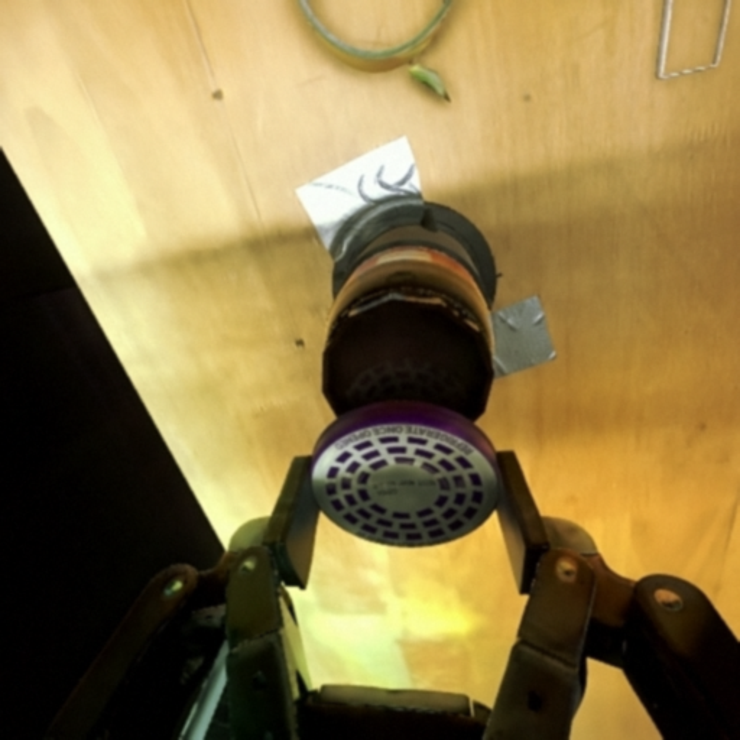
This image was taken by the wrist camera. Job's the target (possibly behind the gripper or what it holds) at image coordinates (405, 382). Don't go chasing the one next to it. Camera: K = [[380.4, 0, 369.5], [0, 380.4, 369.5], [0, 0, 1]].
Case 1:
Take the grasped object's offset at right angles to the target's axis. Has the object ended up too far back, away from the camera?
Yes
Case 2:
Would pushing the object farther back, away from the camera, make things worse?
Yes
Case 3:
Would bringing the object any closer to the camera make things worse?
No
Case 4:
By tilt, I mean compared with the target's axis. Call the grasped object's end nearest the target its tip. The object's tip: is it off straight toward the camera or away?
Toward, by 7°.
